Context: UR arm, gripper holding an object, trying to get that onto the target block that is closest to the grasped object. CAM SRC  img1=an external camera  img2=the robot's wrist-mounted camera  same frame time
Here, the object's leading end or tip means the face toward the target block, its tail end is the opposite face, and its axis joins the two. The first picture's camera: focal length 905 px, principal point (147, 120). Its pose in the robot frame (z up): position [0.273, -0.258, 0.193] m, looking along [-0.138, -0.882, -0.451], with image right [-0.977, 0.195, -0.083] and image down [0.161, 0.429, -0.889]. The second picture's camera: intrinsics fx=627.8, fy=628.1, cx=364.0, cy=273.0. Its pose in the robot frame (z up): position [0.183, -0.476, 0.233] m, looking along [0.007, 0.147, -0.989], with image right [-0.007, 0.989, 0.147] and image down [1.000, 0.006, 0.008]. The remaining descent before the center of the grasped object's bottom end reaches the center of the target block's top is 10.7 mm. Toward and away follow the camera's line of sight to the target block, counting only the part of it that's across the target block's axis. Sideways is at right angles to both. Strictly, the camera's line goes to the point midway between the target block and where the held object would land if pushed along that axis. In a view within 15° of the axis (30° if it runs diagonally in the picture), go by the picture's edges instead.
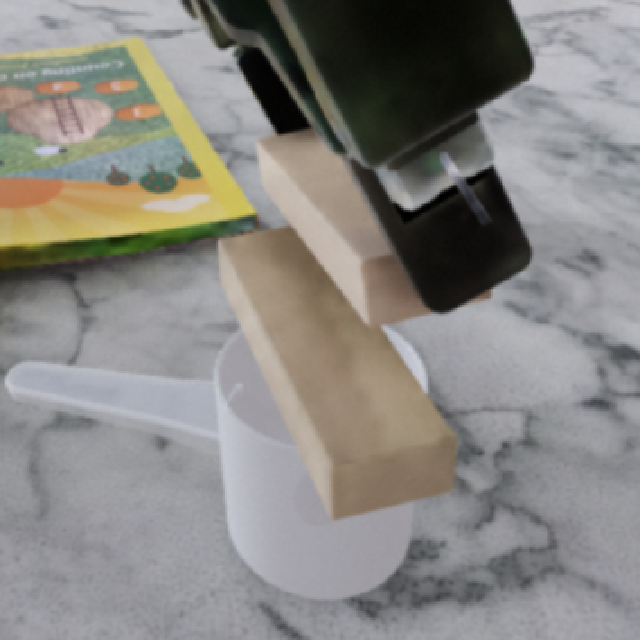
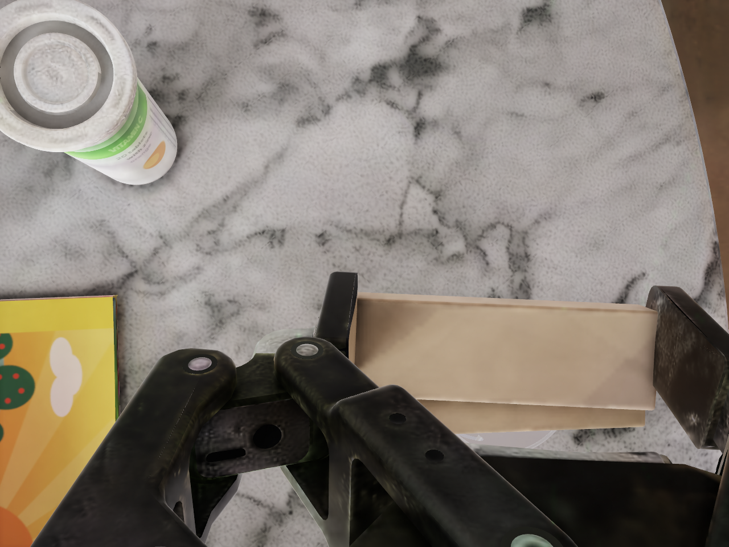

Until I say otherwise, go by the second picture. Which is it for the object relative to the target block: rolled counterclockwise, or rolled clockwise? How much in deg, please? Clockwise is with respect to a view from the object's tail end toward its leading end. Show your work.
Across its leading end, its midline runs from (489, 388) to (495, 297)
Matched to the target block, that would run from (491, 388) to (493, 297)
So it's rolled about 2° clockwise
Answer: Clockwise, 2°
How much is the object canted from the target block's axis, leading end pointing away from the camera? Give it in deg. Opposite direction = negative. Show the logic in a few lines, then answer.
Leading end at (492, 343)
10 mm back along its center line: (499, 351)
If it were straight, that would be at (506, 348)
The difference has a component of 5.0 px toward the camera
At about 3.85 px/mm, that's 5.0 / 3.85 = 1.3 mm
Its tail end leans asin(1.3 / 10) = 7° that way, so its leading end points away from the camera
Answer: 7
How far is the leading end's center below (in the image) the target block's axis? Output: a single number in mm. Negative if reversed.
-8.3
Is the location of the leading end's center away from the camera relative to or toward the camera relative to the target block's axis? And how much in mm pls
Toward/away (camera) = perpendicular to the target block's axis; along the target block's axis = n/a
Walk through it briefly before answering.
The second picture: leading end at (492, 343), target block at (524, 389)
The first picture: leading end at (358, 234), target block at (318, 321)
Let g be the gap along the axis, d the offset away from the second picture's camera, and s the offset downward in the second picture
s ≈ -8.3 mm
In the second picture it looks -12.2 mm out along the axis: 0.42 g + 0.91 d + 0.05 s = -12.2
In the first picture it looks 19.6 mm out along the axis: 0.77 g - 0.64 d + 0.02 s = 19.6
Solving: g = 10.8 mm, d = -17.9 mm
Answer: Toward, 17.9 mm
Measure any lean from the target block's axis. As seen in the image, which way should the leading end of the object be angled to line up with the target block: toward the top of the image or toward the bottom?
bottom
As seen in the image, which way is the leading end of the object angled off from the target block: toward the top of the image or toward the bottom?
top
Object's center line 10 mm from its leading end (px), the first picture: (352, 194)
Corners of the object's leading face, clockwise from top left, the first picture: (262, 188), (350, 167), (493, 299), (369, 331)
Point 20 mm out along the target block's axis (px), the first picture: (318, 245)
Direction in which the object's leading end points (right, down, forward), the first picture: [0.19, 0.93, 0.30]
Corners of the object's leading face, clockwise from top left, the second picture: (352, 291), (639, 304), (632, 395), (348, 381)
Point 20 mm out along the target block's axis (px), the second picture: (556, 404)
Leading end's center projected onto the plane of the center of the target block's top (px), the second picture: (479, 339)
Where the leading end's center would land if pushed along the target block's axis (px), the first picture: (357, 273)
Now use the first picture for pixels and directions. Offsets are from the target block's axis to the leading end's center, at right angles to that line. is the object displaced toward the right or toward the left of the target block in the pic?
toward the right
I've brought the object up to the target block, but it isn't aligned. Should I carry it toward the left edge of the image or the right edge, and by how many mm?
The left edge, 8.2 mm
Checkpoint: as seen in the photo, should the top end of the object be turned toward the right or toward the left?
right
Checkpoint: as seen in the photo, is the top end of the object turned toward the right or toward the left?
left
